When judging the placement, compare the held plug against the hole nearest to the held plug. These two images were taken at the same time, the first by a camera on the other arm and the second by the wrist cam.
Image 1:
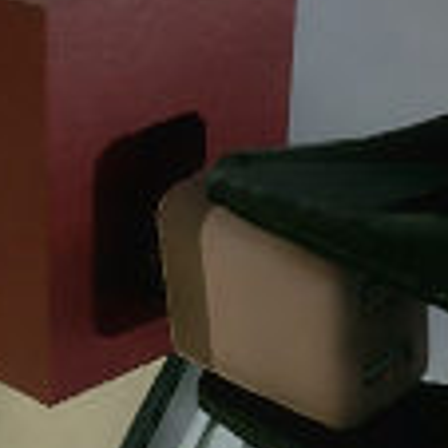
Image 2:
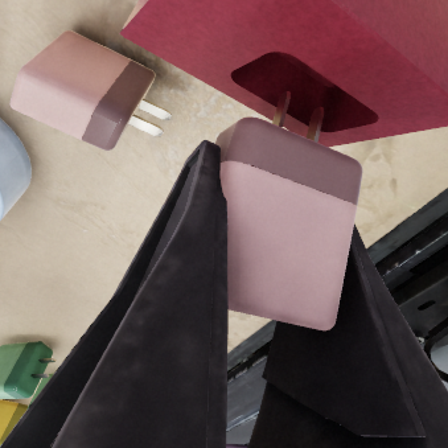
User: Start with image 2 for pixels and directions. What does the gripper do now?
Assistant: Turn the held plug 11° clockwise, as seen from its back end. Then slide it straight in.

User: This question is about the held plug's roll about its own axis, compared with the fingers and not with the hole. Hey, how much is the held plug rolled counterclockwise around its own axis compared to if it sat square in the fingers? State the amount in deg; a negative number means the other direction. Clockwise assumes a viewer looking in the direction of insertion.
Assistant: +10

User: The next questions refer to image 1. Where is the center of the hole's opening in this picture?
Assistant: (149, 227)

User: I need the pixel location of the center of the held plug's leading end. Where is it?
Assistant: (152, 227)

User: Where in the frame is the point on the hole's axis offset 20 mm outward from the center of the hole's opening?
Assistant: (218, 254)

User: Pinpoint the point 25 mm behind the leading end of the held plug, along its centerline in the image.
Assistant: (240, 264)

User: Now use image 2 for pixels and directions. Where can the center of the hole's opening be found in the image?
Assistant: (305, 98)

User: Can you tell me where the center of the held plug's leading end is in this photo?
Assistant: (302, 100)

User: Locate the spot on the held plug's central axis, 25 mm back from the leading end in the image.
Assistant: (284, 174)

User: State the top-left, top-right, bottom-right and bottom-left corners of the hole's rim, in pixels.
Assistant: (223, 76), (280, 46), (387, 120), (322, 134)

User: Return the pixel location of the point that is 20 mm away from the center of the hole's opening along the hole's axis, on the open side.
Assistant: (289, 154)

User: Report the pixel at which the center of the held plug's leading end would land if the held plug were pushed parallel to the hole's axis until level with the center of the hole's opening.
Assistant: (303, 97)

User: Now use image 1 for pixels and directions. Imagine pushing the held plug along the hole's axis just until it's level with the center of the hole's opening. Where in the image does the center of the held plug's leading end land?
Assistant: (149, 225)
